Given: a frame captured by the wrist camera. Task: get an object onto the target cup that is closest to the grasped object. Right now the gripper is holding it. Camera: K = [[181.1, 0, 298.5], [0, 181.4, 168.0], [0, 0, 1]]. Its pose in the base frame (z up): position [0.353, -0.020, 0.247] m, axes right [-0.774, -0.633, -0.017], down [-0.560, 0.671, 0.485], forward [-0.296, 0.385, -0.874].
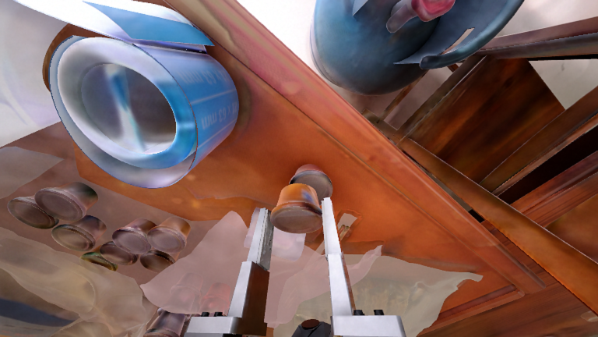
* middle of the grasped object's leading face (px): [298, 193]
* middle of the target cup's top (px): [310, 191]
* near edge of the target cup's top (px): [310, 171]
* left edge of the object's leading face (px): [280, 193]
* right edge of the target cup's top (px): [333, 190]
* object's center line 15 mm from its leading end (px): [298, 209]
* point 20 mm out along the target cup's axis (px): [311, 205]
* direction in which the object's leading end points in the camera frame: [0.03, -0.72, 0.69]
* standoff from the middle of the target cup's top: 12.2 mm
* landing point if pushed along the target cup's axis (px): [298, 185]

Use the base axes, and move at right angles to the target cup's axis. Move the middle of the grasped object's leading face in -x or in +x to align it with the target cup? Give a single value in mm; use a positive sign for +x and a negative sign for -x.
-11.9

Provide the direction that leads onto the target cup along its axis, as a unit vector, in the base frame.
[0.00, 0.00, -1.00]

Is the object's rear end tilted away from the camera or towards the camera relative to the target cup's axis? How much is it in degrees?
17° away

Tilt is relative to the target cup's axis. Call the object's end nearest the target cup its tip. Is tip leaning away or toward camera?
toward

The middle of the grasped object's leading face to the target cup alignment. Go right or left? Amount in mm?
10.4 mm right

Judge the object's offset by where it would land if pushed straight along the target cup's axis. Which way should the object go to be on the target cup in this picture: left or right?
right

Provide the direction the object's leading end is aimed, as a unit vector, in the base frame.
[0.18, -0.23, -0.96]

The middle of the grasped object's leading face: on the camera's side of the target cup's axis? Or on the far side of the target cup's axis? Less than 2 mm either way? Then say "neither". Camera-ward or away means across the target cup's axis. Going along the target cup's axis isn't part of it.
camera's side

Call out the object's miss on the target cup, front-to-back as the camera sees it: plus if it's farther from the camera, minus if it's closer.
-6.2 mm
